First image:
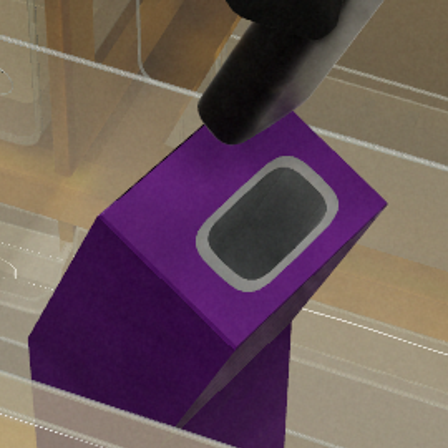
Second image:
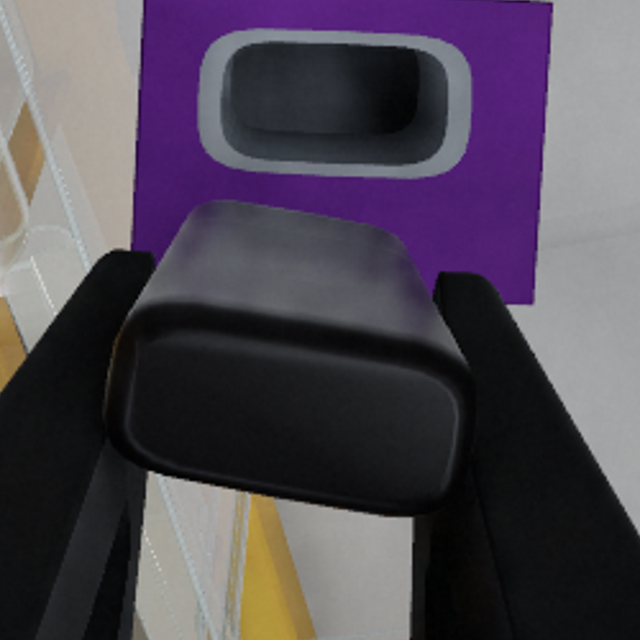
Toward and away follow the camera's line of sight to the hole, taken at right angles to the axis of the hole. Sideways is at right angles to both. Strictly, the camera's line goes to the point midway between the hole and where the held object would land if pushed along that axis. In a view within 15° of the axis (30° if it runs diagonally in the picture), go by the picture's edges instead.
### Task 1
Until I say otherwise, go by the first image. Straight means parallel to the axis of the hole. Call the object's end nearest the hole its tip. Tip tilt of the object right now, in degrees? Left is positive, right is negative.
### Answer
+2°
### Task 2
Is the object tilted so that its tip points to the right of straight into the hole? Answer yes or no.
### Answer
no
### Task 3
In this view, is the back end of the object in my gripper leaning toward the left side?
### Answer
No
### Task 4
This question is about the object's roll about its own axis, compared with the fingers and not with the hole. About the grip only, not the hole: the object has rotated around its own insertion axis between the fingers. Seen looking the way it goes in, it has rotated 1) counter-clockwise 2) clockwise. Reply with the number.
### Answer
2
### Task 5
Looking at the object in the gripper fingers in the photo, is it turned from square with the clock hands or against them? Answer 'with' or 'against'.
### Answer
with
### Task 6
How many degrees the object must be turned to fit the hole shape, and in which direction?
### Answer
7° counterclockwise
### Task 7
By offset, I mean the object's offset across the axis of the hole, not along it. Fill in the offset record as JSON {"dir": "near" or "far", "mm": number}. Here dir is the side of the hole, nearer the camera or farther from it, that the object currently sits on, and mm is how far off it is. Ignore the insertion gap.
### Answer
{"dir": "far", "mm": 5.5}
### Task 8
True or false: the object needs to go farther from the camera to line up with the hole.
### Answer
False
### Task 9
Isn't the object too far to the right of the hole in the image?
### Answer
No
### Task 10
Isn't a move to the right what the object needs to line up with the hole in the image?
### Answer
Yes
